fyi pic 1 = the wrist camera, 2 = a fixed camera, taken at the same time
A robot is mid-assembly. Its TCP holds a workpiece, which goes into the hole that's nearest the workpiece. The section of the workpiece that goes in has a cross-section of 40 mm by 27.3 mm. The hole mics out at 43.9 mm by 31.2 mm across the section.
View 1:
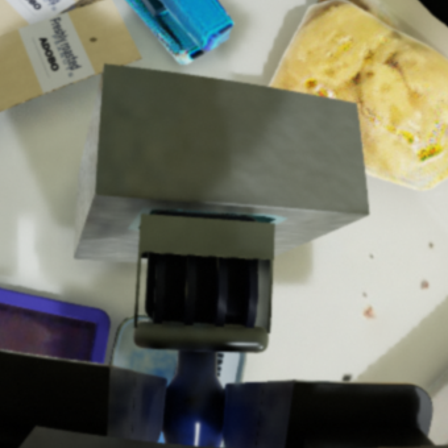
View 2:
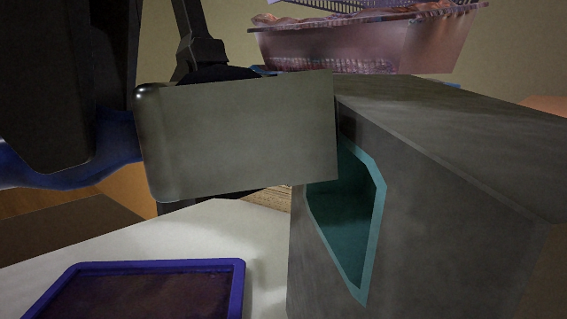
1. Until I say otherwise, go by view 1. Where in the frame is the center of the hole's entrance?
[204, 223]
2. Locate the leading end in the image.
[204, 215]
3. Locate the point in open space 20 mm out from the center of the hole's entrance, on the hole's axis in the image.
[205, 279]
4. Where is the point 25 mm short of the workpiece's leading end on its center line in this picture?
[200, 294]
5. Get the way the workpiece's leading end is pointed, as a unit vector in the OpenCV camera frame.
[0.05, -0.98, 0.17]
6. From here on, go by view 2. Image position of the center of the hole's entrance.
[331, 192]
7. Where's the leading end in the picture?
[321, 114]
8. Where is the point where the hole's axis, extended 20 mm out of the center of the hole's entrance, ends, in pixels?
[259, 198]
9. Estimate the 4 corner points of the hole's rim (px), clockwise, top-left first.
[311, 115], [378, 176], [358, 297], [305, 201]
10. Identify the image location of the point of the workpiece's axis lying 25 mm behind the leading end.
[226, 125]
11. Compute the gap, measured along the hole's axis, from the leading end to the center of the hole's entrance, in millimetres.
2.4
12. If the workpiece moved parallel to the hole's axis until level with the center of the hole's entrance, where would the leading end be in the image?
[329, 114]
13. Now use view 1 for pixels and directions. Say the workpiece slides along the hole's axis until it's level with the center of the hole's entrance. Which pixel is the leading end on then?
[204, 207]
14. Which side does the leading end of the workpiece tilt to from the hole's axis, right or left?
right
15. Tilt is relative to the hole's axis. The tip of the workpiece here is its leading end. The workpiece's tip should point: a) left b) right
a
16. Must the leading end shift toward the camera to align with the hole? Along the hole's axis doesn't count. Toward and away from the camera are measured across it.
no
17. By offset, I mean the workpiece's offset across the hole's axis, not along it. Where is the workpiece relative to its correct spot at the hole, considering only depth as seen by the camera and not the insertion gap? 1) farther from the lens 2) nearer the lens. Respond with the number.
2
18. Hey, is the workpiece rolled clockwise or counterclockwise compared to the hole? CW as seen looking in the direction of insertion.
counterclockwise
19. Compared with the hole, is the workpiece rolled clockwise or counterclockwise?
counterclockwise
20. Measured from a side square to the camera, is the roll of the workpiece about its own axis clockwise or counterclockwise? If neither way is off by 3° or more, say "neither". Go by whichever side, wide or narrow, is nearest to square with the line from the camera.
clockwise
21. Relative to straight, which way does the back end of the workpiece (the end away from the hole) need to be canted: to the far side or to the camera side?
Camera side
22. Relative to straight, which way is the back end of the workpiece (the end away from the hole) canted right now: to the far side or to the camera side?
Far side
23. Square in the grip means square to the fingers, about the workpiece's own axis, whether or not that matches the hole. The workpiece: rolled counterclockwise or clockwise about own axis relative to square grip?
clockwise
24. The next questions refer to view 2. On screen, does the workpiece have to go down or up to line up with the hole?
Down
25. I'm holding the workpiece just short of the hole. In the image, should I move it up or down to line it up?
down
